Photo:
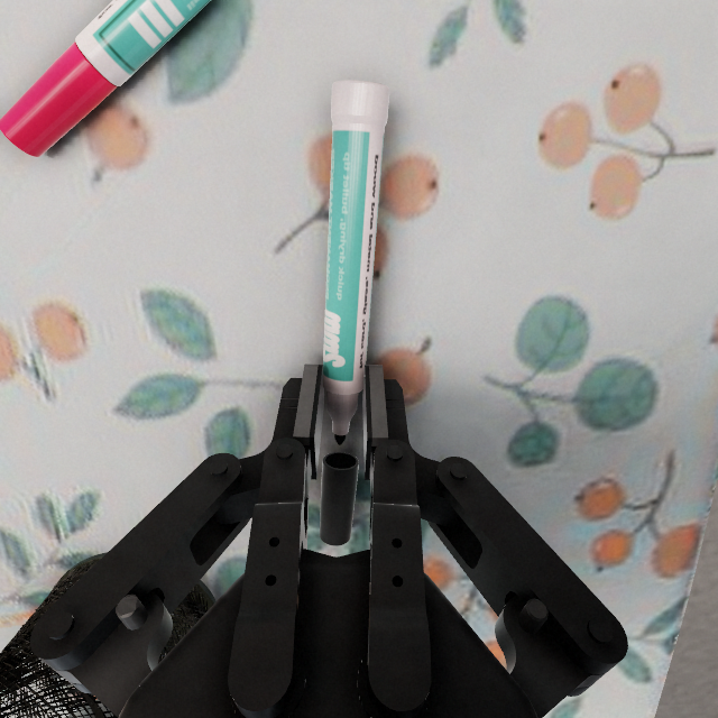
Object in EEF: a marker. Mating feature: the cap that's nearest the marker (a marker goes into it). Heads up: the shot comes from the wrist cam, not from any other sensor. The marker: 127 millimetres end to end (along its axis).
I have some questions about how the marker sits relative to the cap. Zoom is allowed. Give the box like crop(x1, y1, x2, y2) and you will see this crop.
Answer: crop(270, 360, 400, 490)
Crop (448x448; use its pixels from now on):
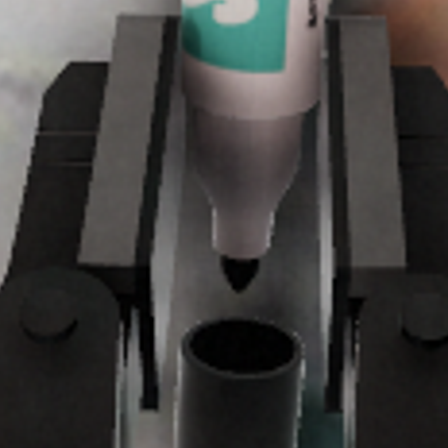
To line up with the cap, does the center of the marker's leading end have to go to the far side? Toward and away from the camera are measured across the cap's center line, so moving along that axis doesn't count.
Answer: yes
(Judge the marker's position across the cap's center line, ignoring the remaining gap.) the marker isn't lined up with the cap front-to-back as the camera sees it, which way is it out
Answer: forward, toward the camera
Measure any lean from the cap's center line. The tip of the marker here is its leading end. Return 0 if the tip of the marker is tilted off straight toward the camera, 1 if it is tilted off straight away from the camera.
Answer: 1
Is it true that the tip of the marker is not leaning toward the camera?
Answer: Yes
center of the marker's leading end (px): (238, 288)
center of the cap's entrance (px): (242, 346)
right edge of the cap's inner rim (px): (295, 349)
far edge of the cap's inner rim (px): (244, 319)
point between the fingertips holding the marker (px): (250, 119)
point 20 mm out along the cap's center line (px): (254, 194)
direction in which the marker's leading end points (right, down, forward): [-0.07, 0.92, 0.38]
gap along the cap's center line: 8.8 mm
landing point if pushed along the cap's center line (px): (233, 354)
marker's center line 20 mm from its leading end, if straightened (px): (250, 132)
